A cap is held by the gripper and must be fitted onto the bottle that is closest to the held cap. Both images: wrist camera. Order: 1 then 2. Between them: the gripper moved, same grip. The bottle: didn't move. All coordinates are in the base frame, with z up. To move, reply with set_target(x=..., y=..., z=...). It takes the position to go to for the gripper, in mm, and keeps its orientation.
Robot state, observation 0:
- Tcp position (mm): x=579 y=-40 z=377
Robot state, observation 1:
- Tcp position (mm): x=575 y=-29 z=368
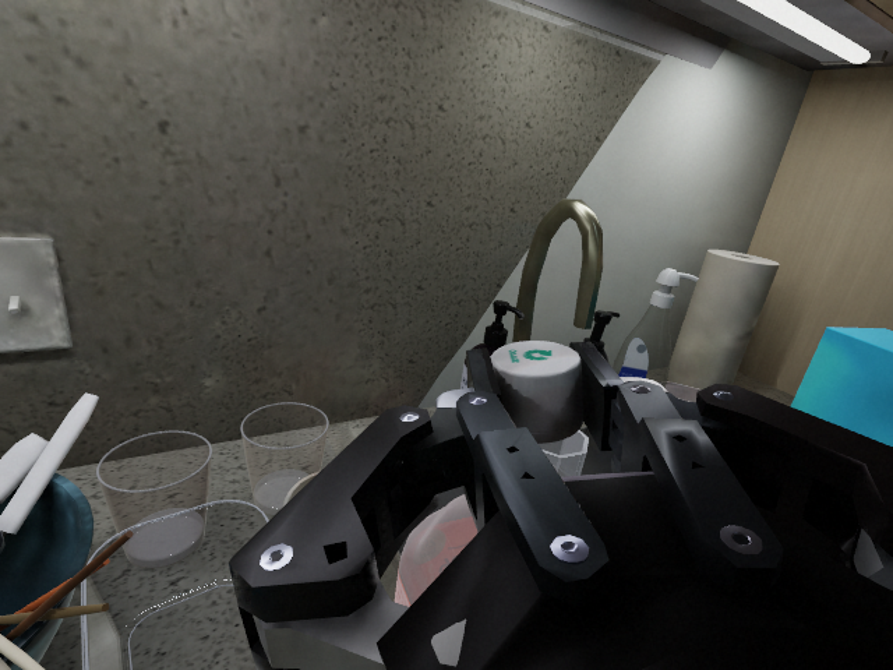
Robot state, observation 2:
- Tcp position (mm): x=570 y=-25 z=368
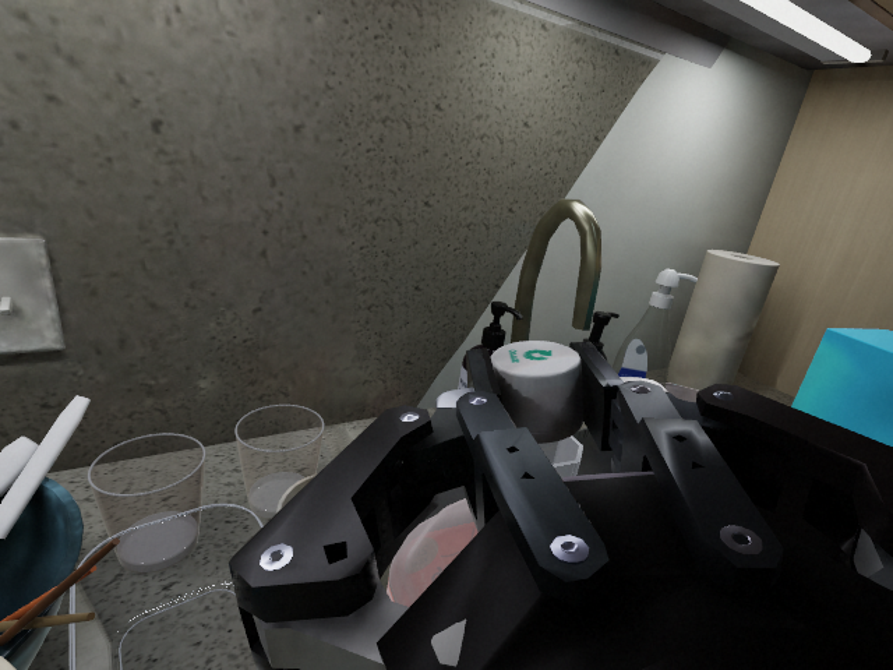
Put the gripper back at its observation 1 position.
set_target(x=575, y=-29, z=368)
